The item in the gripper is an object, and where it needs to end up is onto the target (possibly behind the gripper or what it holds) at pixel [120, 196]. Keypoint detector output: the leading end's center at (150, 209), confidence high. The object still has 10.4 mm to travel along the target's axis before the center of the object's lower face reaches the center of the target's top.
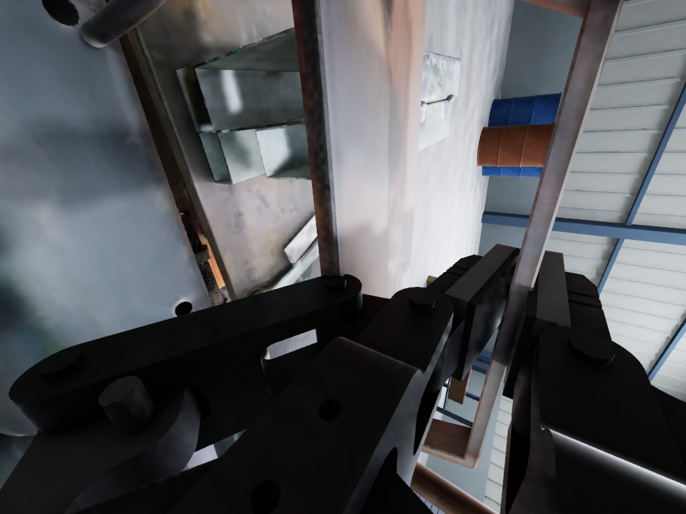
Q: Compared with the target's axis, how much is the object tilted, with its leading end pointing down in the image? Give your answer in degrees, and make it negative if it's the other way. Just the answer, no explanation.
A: -1

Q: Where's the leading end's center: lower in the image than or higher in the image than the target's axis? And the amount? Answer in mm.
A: lower, 5 mm

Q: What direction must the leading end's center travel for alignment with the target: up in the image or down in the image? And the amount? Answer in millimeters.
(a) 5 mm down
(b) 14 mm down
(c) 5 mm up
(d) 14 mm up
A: c

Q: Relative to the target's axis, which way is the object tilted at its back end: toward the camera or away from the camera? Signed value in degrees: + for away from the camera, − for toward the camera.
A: -1

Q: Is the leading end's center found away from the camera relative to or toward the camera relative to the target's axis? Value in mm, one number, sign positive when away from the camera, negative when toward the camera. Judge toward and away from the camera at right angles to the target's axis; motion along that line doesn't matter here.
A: +14

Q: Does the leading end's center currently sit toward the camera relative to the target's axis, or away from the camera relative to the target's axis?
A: away

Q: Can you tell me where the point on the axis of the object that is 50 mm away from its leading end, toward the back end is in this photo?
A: (187, 219)

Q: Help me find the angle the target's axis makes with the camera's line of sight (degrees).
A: 18°

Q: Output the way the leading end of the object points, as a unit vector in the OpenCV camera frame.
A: [-0.82, -0.21, 0.53]

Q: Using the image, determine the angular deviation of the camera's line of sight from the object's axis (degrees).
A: 22°

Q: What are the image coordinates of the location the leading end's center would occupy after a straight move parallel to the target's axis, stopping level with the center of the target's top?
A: (143, 208)

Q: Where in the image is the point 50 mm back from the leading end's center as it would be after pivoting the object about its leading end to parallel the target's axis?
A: (188, 218)

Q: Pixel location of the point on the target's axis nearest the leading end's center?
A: (127, 197)
